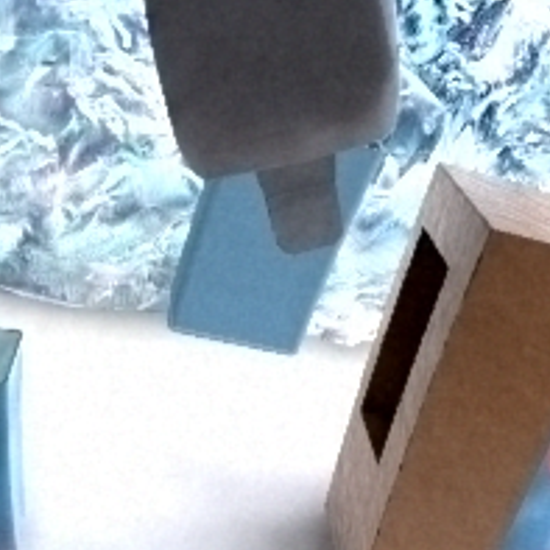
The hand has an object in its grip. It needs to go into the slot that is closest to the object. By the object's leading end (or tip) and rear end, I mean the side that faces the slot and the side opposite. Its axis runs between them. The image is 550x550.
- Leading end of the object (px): [332, 240]
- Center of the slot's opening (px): [398, 347]
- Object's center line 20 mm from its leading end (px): [269, 223]
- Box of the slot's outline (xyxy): [359, 225, 449, 467]
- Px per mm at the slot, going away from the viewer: 1.1
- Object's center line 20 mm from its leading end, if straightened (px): [267, 229]
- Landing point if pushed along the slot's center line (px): [408, 254]

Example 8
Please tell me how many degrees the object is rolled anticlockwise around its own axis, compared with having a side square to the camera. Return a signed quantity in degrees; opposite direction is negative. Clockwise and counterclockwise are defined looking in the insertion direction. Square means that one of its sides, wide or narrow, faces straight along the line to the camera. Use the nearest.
-21

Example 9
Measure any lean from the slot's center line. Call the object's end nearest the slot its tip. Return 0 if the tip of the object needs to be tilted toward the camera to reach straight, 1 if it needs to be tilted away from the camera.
0

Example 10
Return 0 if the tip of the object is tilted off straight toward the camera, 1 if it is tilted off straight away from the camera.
1
